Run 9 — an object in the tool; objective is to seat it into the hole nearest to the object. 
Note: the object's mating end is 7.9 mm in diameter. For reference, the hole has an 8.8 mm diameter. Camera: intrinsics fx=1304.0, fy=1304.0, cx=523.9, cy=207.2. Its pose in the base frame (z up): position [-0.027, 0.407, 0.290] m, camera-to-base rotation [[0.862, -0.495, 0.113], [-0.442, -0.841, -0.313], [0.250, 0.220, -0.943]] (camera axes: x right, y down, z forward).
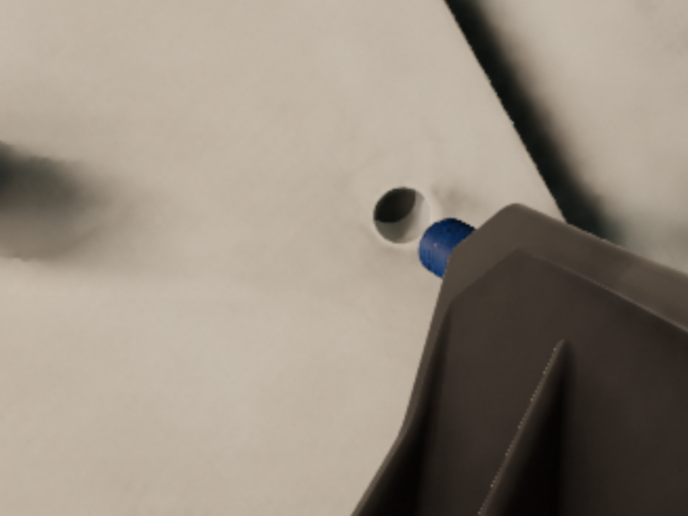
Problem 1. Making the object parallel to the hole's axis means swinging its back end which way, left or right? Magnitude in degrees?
Hard to tell from this view: probably between 26° left and 8° right. A closer look or another angle would help.

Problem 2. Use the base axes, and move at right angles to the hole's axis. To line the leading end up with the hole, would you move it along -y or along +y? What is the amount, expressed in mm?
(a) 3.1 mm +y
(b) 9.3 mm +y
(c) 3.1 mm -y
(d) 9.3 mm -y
c

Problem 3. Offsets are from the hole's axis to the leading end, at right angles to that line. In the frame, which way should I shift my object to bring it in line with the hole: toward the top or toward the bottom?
bottom

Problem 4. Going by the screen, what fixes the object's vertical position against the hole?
Bring it lower

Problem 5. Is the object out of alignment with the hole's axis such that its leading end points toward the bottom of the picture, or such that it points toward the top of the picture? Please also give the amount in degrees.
Can't tell exactly from this view: probably between 6° up and 29° down. I'd look again from closer, or from another side.

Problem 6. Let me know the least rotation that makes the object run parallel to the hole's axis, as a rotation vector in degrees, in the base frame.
[-6, -11, 0]

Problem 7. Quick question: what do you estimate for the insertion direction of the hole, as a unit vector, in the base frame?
[0.00, 0.00, -1.00]
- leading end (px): (445, 246)
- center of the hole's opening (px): (402, 215)
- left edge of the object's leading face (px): (417, 249)
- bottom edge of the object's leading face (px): (445, 275)
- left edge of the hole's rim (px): (374, 217)
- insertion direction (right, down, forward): [-0.25, -0.22, 0.94]
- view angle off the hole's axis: 16°
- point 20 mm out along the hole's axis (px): (425, 247)
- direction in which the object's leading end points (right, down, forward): [-0.45, -0.20, 0.87]
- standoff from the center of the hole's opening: 33.4 mm
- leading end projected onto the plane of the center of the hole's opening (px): (404, 193)
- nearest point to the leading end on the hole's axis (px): (443, 272)
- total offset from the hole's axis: 3.6 mm
